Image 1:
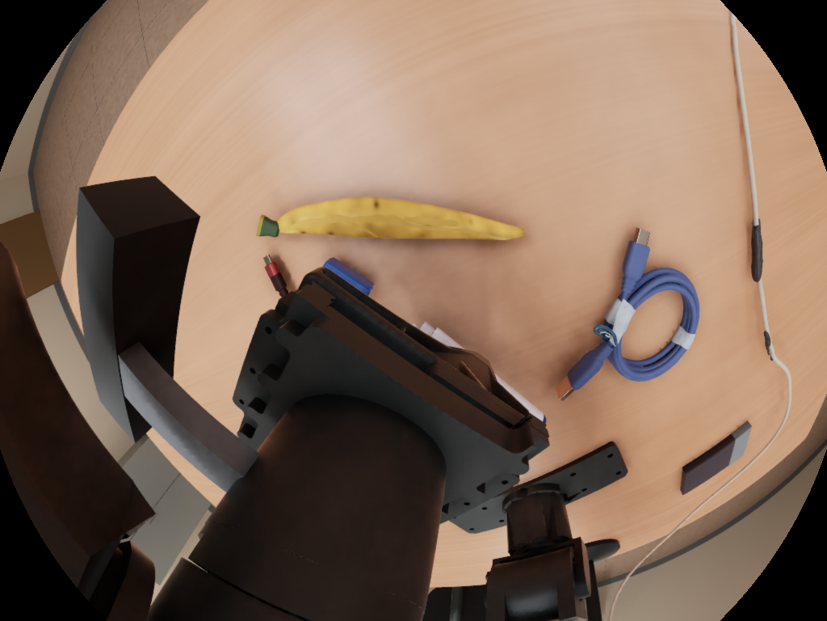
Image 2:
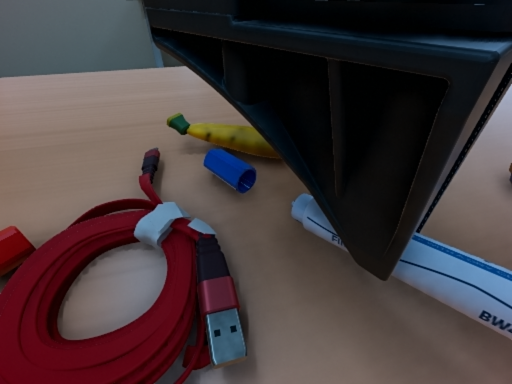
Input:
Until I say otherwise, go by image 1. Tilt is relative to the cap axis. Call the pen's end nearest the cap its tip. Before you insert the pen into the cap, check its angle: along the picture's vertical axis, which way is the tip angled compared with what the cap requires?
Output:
Up
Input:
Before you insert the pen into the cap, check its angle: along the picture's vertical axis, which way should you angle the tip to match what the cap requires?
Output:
Down
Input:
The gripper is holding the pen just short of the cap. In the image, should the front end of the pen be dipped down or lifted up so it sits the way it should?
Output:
down
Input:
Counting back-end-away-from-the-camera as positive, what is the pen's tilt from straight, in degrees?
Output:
-8 degrees
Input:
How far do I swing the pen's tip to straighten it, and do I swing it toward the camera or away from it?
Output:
8°, toward the camera
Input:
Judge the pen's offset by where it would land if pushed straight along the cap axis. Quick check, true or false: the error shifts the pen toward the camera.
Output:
True
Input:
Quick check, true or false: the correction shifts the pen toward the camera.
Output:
False
